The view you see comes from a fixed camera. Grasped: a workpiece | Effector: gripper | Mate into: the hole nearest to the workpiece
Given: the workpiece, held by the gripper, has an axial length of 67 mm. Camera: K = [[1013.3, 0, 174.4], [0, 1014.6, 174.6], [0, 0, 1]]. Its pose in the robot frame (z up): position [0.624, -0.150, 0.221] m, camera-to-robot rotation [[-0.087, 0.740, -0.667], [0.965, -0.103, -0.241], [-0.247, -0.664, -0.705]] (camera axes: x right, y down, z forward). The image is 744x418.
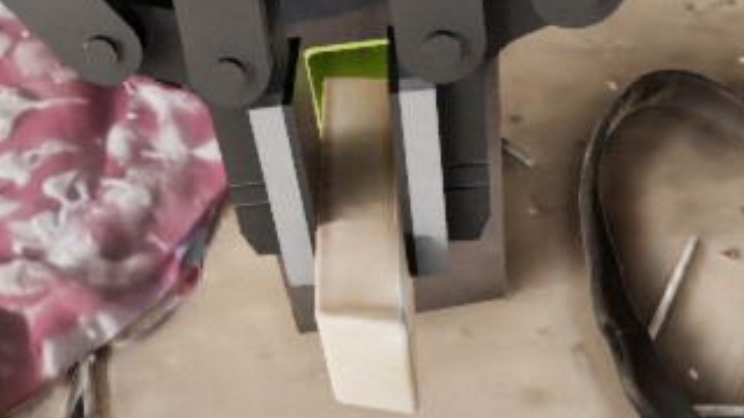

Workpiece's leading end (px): (365, 112)
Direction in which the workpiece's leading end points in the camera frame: [0.16, -0.62, 0.77]

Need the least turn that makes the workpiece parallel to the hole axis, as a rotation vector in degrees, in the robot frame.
[-1, 9, 9]
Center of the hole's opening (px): (365, 93)

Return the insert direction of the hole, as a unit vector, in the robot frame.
[-0.99, -0.13, 0.00]
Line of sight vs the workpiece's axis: 35.0°
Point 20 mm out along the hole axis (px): (383, 164)
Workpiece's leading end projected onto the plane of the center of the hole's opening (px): (362, 101)

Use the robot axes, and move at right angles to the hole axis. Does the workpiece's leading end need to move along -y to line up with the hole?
No

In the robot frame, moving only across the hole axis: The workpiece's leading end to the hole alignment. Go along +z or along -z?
+z

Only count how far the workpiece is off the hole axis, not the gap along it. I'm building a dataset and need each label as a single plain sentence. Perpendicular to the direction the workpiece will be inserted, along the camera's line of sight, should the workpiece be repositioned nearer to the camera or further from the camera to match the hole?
It should be repositioned nearer to the camera.
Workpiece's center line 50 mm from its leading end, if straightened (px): (415, 316)

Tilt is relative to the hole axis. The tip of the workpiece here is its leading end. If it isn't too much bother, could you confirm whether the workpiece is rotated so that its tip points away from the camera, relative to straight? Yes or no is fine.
Yes

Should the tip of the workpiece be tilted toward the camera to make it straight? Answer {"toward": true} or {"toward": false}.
{"toward": true}

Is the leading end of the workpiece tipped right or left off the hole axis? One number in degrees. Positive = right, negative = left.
8.4

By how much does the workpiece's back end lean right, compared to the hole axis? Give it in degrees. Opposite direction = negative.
-8.4
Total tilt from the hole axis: 13.1°
